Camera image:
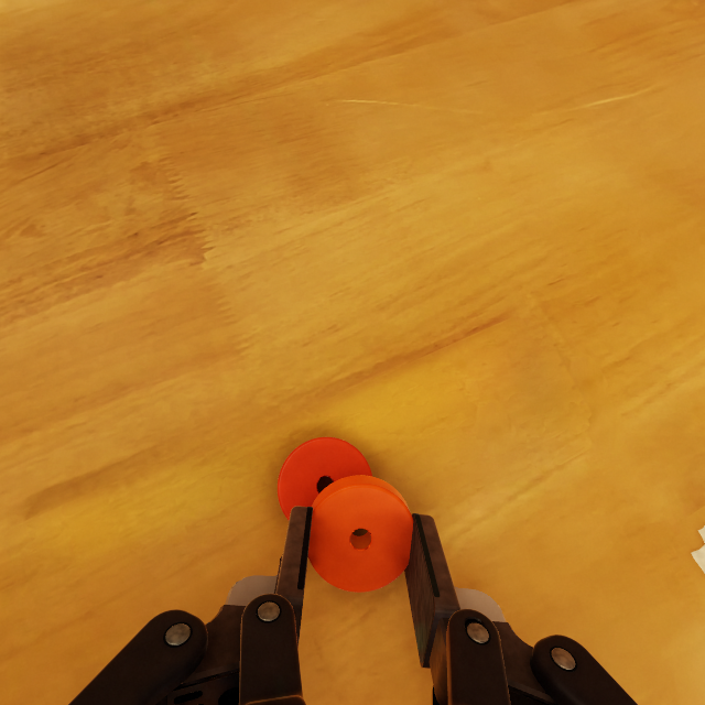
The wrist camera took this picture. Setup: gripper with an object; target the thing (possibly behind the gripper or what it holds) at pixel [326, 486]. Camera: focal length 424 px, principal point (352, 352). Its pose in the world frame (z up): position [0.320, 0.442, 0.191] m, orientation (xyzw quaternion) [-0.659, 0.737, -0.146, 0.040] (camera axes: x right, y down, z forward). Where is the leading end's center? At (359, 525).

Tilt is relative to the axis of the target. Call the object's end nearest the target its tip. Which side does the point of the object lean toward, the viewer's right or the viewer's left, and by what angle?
The viewer's right, 5°
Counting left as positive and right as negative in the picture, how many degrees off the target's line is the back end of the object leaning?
5°
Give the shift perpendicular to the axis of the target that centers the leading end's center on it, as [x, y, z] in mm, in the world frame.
[14.3, 9.2, 0.0]
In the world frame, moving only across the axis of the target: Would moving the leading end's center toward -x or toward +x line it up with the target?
+x
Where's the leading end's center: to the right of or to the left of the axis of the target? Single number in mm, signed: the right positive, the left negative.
+10.9
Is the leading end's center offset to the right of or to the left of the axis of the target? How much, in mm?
Right, 10.9 mm
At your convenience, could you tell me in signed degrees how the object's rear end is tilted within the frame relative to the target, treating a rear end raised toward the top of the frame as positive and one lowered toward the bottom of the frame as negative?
-19°
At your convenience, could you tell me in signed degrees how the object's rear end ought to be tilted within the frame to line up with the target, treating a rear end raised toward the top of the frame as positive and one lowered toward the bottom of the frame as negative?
+19°
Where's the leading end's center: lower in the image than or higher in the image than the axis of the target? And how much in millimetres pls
Lower, 12.9 mm
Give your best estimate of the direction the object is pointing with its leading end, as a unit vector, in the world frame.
[0.31, -0.12, -0.94]
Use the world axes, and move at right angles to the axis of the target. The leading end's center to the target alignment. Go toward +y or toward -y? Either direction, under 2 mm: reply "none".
+y
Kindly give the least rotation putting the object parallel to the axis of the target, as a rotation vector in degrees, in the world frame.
[7, 18, 0]
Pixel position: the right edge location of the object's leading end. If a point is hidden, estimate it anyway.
(411, 526)
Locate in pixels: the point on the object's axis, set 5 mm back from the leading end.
(360, 532)
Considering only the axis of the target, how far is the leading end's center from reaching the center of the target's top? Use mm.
Can't tell exactly from nearly end-on: about 4 to 21 mm. A side view would settle it.
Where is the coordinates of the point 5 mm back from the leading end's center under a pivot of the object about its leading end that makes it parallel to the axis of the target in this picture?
(361, 527)
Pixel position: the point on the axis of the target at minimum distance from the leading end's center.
(328, 486)
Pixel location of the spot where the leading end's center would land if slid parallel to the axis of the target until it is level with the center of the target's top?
(355, 522)
